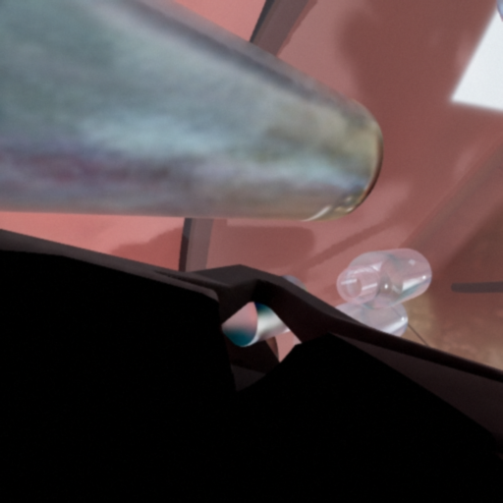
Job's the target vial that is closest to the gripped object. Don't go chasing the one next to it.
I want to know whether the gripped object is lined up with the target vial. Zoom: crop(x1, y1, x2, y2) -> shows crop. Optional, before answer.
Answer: crop(150, 160, 380, 390)
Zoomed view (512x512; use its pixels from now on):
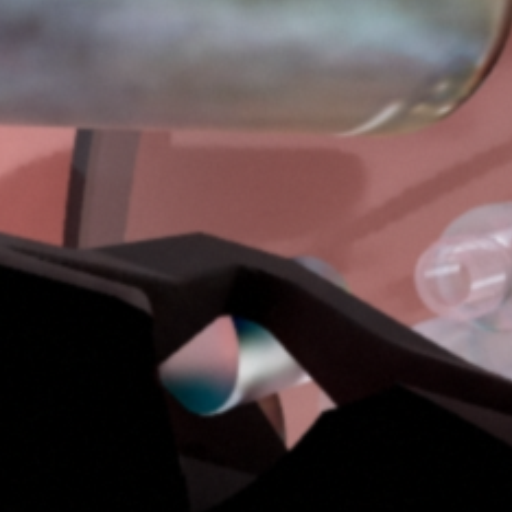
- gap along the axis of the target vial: 29.6 mm
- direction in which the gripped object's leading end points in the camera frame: [0.72, -0.05, 0.69]
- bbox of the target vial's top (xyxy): [414, 243, 482, 317]
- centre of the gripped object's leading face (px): (309, 315)
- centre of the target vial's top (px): (447, 280)
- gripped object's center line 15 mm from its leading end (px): (231, 334)
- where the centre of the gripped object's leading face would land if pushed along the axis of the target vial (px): (422, 287)
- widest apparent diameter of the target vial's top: 77 px
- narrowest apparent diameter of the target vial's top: 66 px
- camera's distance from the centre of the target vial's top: 12.3 cm
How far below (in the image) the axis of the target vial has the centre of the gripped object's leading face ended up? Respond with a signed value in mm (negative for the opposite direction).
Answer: +0.2
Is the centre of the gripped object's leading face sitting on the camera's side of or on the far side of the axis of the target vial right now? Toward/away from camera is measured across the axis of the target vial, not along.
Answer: far side
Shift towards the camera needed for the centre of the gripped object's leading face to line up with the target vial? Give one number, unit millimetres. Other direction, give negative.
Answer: +4.8
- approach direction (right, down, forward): [0.72, -0.05, 0.69]
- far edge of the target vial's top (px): (415, 288)
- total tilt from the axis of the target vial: 1°
